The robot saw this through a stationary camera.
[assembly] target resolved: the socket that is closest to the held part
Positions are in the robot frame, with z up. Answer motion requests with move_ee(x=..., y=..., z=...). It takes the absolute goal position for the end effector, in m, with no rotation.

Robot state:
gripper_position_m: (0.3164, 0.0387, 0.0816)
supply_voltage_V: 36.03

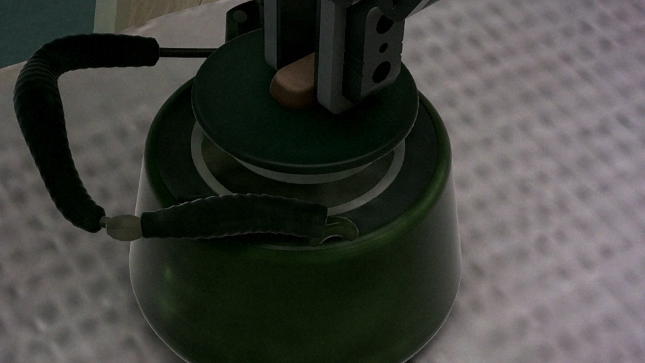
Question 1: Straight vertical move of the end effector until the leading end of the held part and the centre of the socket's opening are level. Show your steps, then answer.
Now at (0.3164, 0.0387, 0.0816)
Move by (0.0000, 0.0000, -0.0025)
x: 0.3164 + 0.0000 = 0.3164
y: 0.0387 + 0.0000 = 0.0387
z: 0.0816 - 0.0025 = 0.0791
=> move_ee(x=0.3164, y=0.0387, z=0.0791)
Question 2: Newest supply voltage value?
36.03 V
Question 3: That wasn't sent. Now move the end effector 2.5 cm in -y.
move_ee(x=0.3164, y=0.0137, z=0.0816)
